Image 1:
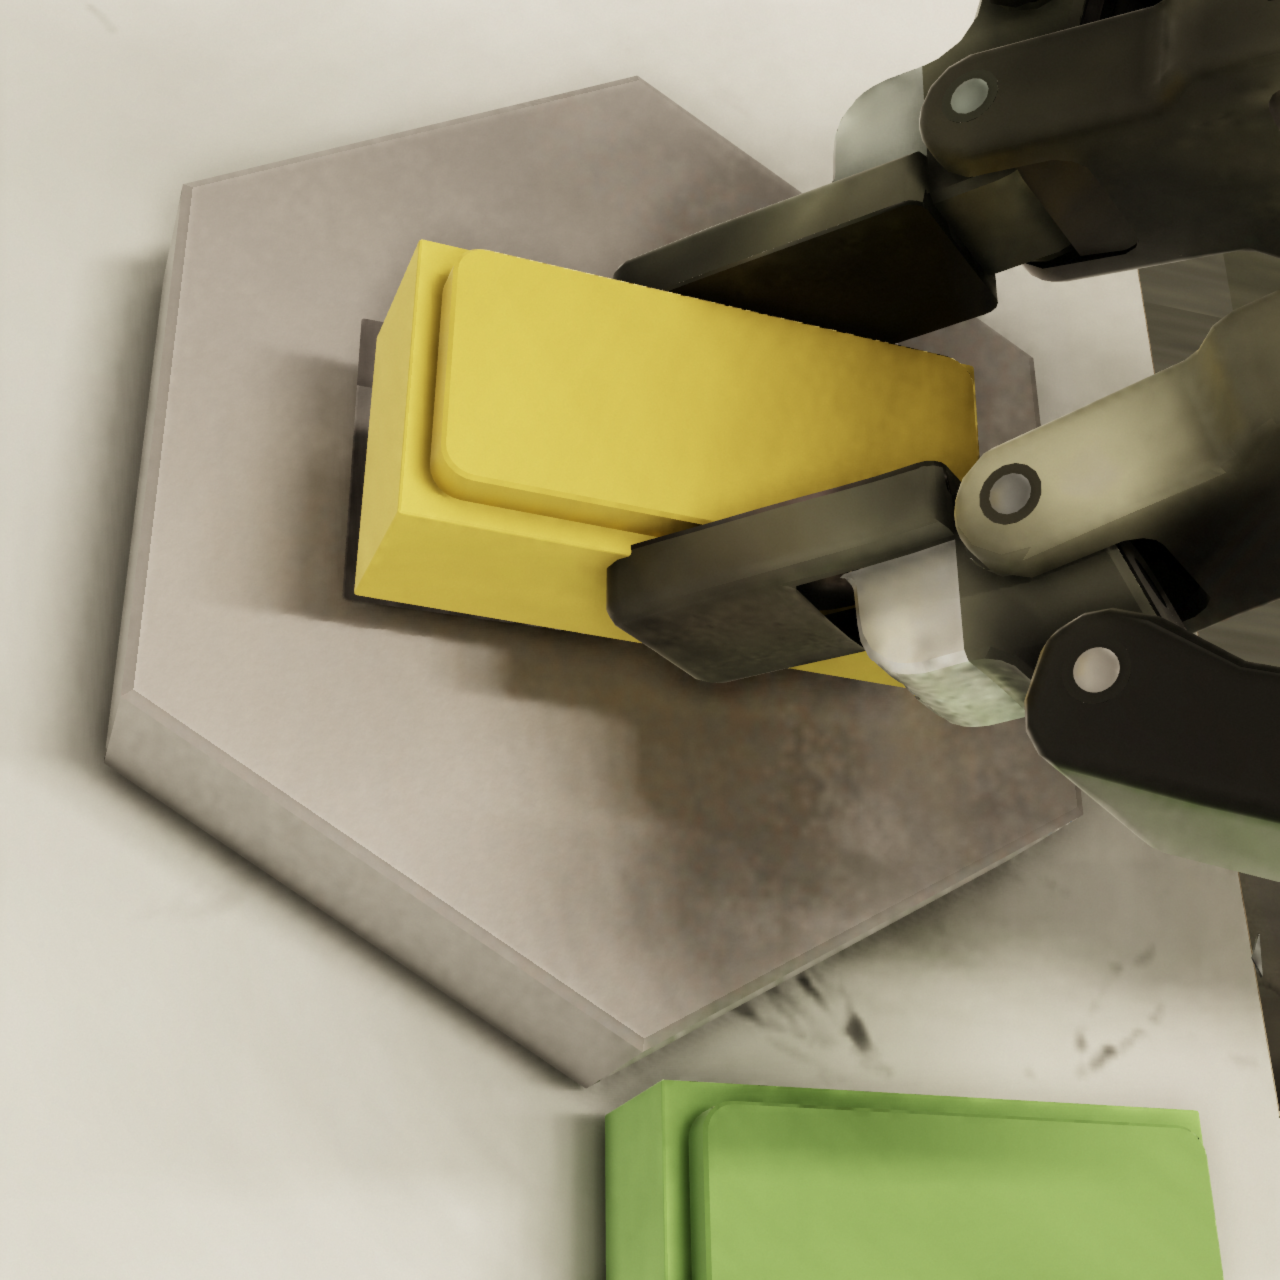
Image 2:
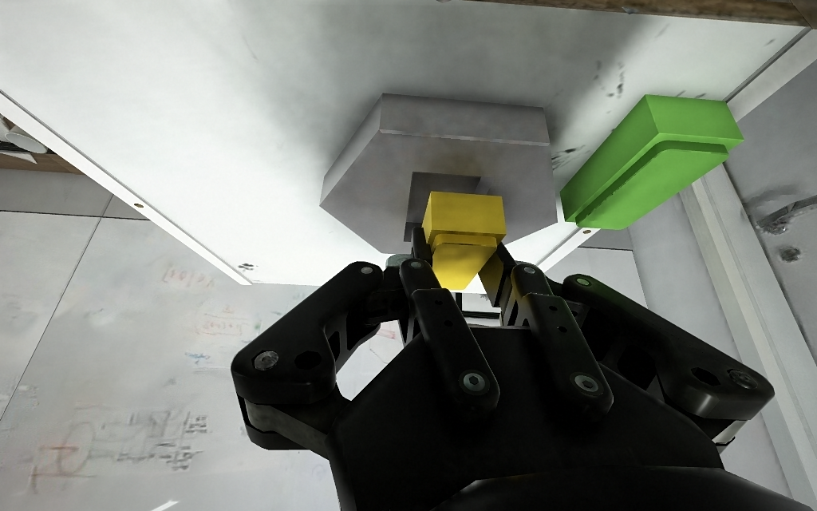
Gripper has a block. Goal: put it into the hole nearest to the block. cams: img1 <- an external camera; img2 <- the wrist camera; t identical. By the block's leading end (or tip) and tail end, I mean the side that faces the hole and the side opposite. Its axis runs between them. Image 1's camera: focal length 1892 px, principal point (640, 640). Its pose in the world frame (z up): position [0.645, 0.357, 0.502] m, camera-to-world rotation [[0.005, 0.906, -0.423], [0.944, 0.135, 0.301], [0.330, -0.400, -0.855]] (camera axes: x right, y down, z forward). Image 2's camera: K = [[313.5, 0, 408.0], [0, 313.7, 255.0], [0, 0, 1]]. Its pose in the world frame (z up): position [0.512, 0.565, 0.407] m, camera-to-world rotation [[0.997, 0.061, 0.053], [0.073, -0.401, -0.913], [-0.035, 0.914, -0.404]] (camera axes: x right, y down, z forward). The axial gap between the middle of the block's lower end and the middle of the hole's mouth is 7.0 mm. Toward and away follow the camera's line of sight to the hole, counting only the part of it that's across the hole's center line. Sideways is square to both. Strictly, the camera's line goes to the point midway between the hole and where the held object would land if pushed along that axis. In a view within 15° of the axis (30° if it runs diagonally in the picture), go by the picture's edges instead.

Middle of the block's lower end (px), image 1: (645, 515)
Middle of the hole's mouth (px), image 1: (641, 501)
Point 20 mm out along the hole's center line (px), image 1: (702, 416)
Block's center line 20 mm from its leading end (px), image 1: (712, 429)
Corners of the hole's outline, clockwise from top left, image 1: (361, 317), (895, 418), (914, 680), (342, 599)
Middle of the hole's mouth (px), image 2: (440, 215)
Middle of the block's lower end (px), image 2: (451, 229)
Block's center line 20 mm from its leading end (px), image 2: (452, 263)
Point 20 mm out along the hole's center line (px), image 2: (441, 249)
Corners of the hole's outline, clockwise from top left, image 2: (412, 171), (494, 177), (460, 245), (403, 241)
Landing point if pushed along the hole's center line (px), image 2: (450, 217)
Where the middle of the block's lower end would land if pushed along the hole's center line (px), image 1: (625, 542)

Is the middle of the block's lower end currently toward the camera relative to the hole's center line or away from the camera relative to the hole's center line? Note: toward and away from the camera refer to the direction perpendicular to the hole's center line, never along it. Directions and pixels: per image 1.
Toward

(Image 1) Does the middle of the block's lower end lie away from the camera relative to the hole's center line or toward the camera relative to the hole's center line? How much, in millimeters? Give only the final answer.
Toward, 6.0 mm

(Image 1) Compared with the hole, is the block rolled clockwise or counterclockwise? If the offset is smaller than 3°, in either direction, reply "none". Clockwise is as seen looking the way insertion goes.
none

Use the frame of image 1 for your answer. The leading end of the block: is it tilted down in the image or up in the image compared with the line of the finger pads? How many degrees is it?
0°

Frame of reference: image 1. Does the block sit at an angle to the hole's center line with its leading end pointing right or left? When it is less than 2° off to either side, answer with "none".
none

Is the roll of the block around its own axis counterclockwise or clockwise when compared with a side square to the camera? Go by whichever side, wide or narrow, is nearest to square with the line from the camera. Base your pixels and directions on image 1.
Counterclockwise

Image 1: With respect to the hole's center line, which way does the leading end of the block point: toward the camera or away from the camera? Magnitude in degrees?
0°

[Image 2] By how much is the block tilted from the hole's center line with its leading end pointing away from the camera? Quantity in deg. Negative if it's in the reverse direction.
1
